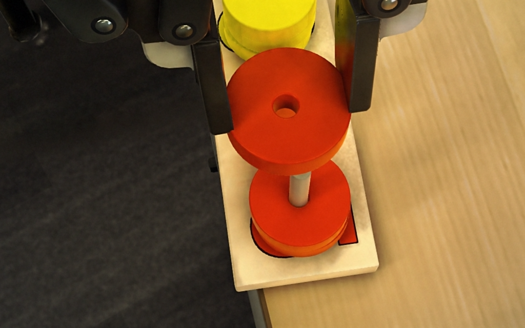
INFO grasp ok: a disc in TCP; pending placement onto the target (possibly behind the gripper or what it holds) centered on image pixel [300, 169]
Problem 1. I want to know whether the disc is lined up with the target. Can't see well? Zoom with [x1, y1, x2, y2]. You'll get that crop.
[190, 20, 370, 200]
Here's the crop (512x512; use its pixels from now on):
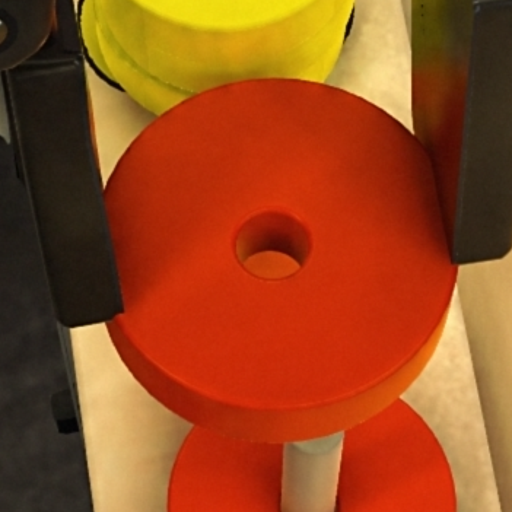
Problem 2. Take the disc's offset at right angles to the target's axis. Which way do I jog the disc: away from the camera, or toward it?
toward
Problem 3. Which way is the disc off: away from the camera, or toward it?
away
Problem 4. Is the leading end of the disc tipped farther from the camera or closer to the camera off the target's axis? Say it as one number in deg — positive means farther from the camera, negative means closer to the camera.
-1
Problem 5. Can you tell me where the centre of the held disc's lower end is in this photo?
x=274, y=279
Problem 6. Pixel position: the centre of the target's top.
x=314, y=425
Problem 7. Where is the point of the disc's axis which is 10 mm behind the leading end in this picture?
x=276, y=238
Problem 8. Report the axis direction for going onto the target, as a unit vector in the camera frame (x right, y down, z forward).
[0.01, 0.33, 0.94]
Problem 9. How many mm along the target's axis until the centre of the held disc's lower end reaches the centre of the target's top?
24.5 mm
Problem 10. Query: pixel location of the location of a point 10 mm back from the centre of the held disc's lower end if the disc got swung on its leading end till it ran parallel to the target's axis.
x=276, y=240
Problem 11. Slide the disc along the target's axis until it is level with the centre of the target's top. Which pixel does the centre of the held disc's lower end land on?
x=271, y=361
